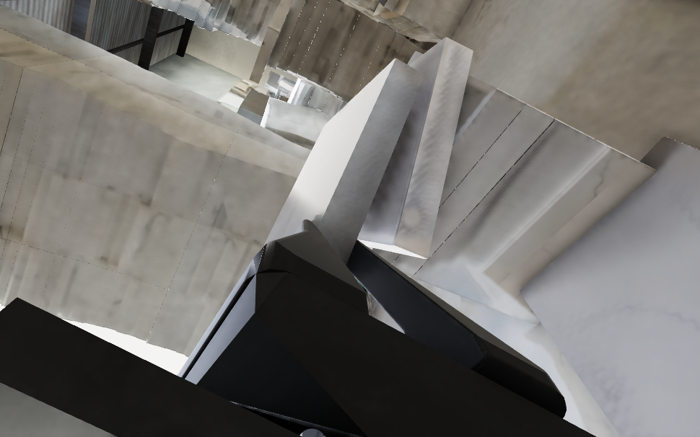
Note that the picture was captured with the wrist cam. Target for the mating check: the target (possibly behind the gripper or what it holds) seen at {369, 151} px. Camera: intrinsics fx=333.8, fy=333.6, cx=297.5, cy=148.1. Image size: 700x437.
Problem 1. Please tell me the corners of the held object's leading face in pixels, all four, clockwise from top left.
(341, 135), (426, 71), (333, 294), (277, 268)
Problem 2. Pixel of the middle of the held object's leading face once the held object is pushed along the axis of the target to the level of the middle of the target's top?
(357, 194)
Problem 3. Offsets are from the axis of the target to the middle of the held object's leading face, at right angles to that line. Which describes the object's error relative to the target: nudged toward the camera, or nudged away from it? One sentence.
It's nudged toward the camera.
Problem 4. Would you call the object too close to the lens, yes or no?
Yes
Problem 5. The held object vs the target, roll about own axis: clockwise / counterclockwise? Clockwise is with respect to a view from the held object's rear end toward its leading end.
counterclockwise
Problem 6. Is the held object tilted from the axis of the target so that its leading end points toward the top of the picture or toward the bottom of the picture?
down
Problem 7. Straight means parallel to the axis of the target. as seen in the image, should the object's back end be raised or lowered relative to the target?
it should be lowered.
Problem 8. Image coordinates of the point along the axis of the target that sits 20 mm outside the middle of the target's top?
(338, 137)
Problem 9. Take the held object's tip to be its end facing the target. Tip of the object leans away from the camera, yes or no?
No
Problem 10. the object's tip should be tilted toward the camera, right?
no
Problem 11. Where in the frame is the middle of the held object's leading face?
(339, 186)
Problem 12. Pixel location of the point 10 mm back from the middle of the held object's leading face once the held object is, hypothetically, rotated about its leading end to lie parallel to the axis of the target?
(322, 179)
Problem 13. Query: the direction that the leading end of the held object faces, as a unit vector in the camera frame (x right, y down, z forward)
[0.86, 0.50, 0.10]
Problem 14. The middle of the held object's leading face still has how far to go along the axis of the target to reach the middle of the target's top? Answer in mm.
11.2 mm
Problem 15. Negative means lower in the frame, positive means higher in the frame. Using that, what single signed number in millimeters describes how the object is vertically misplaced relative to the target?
-24.3 mm
